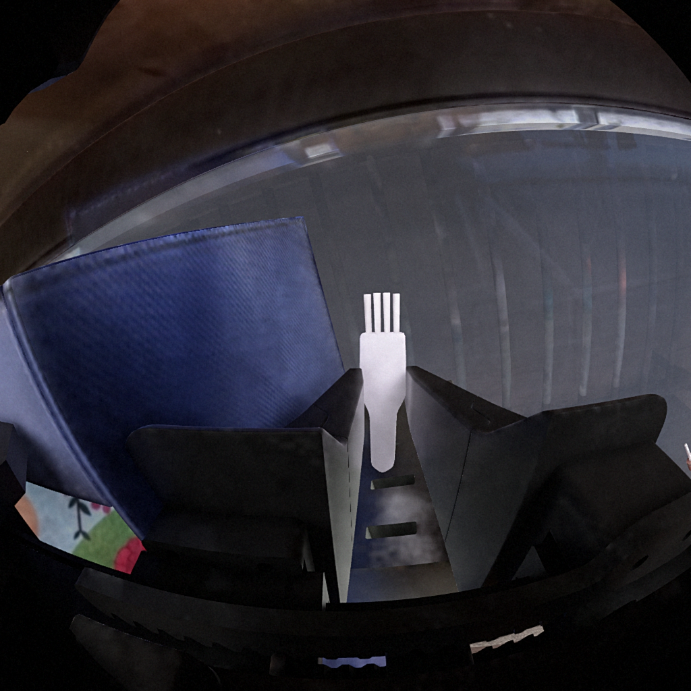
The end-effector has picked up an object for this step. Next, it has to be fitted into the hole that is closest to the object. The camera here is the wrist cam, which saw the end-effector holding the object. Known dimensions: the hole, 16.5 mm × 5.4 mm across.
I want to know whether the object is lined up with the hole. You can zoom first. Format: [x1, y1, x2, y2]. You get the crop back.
[250, 310, 440, 500]
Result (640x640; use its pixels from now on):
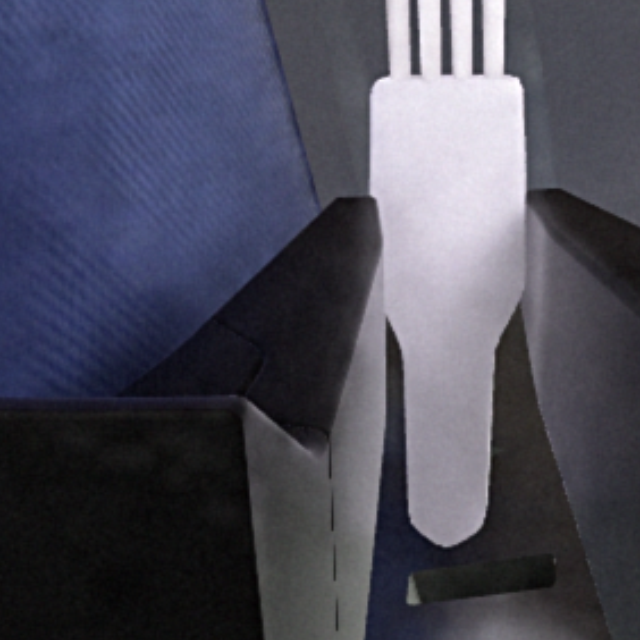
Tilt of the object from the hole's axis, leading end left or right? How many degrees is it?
Left, 14°
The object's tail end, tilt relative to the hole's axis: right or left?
Right
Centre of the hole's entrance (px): [481, 579]
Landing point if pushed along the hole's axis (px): [459, 581]
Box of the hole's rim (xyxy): [406, 552, 556, 605]
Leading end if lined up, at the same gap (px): [470, 536]
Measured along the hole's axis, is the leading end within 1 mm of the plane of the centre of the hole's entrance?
No
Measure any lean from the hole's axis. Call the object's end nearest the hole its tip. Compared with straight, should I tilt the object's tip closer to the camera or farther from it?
Farther from the camera.
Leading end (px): [448, 539]
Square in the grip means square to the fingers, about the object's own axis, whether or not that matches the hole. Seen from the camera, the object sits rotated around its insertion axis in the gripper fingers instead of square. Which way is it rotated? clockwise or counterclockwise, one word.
clockwise
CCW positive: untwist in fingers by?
+11°
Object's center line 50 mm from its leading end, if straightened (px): [329, 114]
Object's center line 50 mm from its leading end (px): [446, 72]
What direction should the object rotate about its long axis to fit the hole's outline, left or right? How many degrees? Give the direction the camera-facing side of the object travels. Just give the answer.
Right, 2°
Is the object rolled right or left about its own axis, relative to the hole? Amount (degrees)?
Left, 2°
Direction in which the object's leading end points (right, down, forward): [0.03, 0.99, 0.14]
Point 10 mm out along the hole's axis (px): [464, 514]
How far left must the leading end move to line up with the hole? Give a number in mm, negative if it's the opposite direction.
-2.3
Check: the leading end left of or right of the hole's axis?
Left
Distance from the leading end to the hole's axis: 2.4 mm
